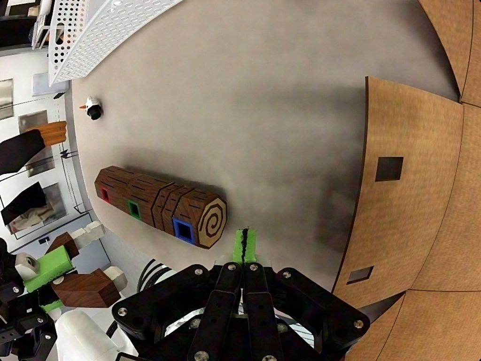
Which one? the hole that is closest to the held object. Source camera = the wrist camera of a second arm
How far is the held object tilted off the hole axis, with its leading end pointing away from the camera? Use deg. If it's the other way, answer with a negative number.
+0.3
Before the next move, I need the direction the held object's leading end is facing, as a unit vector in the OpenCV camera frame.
[0.46, -0.31, 0.83]
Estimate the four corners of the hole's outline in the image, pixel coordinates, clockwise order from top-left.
(129,202), (136,205), (139,217), (132,213)
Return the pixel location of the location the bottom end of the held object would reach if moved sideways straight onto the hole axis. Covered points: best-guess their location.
(102,226)
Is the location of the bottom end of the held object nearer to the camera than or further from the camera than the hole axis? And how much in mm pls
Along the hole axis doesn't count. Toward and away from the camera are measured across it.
Hard to tell from this view: somewhere between 5.0 mm nearer and 6.0 mm further. I'd look again from closer, or from another side.
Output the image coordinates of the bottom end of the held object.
(102,226)
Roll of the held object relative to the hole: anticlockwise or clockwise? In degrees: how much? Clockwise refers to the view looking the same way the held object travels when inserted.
Hard to tell from this view: probably between 26.0° clockwise and 11.0° anticlockwise. I'd look again from closer, or from another side.
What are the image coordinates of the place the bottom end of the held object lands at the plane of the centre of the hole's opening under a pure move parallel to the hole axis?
(134,209)
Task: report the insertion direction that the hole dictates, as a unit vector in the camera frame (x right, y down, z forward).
[0.46, -0.31, 0.83]
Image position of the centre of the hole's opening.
(134,210)
